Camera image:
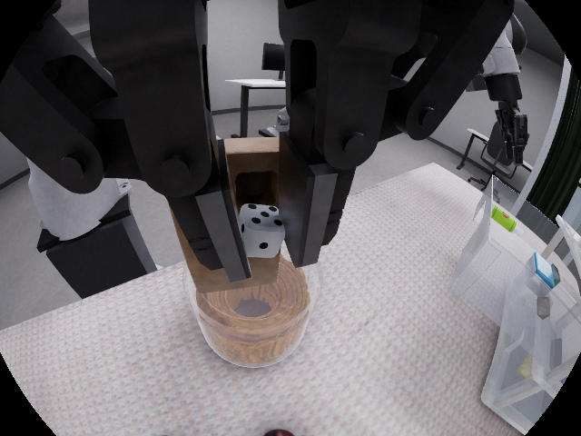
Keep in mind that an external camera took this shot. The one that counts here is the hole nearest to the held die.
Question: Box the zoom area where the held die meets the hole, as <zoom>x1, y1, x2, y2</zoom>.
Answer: <zoom>200, 140, 340, 280</zoom>
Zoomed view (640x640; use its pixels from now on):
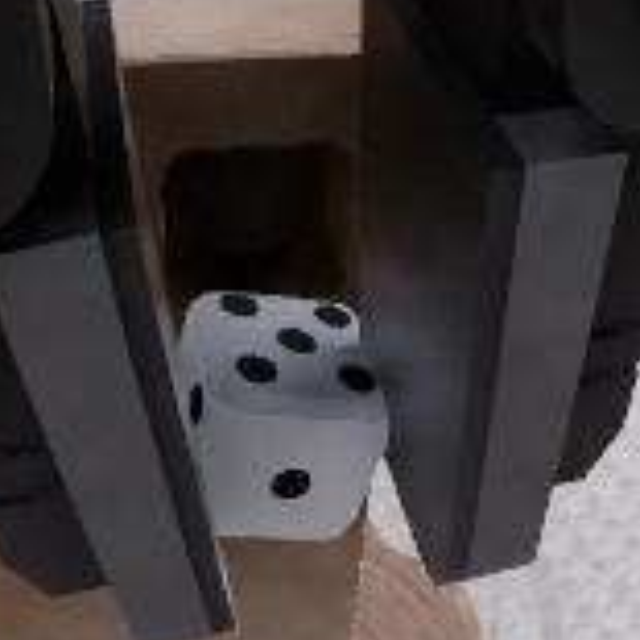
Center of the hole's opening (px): (259, 231)
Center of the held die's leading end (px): (254, 357)
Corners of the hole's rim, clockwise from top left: (161, 152), (359, 140), (345, 300), (167, 317)
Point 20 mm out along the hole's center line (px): (311, 387)
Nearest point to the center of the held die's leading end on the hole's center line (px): (268, 260)
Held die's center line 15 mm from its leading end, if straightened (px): (290, 483)
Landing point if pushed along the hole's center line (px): (245, 325)

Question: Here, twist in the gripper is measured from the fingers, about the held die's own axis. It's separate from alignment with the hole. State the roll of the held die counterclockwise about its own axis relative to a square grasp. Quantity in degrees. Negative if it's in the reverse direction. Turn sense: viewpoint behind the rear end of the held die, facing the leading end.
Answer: -21

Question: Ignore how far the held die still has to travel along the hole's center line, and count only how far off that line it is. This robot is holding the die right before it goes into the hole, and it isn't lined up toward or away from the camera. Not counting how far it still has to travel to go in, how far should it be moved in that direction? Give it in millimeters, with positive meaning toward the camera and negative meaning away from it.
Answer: +9.2 mm

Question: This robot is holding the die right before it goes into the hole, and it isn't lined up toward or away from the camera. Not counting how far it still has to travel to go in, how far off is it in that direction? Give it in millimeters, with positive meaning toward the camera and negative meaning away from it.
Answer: -9.2 mm

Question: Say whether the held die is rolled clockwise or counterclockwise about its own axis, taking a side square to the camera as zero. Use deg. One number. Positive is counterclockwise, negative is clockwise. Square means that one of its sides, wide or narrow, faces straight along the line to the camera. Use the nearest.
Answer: -27

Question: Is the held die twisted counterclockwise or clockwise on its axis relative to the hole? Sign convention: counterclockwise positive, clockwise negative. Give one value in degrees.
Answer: -14

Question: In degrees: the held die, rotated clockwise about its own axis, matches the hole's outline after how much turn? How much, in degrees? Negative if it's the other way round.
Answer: -14
